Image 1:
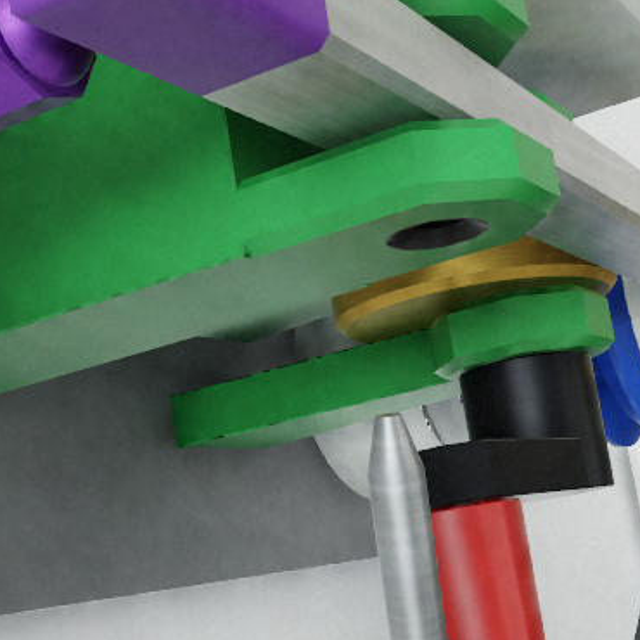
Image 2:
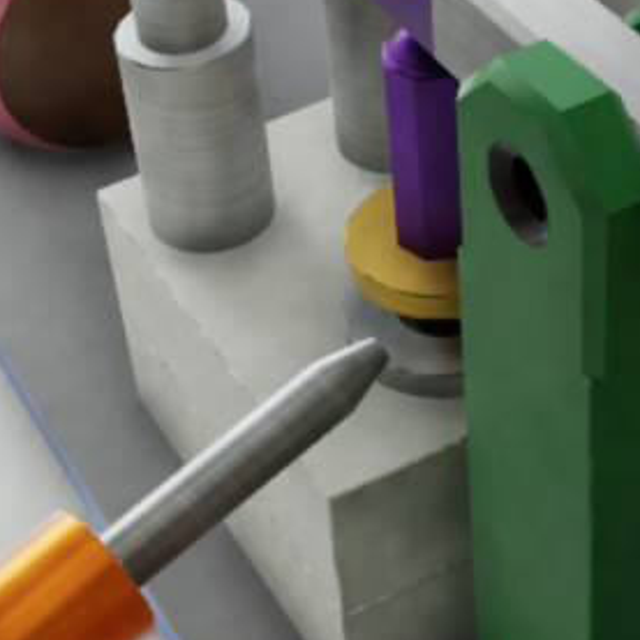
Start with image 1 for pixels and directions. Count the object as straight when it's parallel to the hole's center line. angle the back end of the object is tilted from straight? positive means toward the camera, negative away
-15°
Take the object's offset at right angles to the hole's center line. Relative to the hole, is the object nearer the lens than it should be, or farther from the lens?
Farther
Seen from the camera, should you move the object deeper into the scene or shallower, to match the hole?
Shallower
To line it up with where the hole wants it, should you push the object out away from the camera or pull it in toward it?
Pull in
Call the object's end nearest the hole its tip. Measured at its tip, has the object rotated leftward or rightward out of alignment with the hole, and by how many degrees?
Rightward, 2°
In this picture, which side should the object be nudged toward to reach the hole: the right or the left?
It should be nudged toward the right.
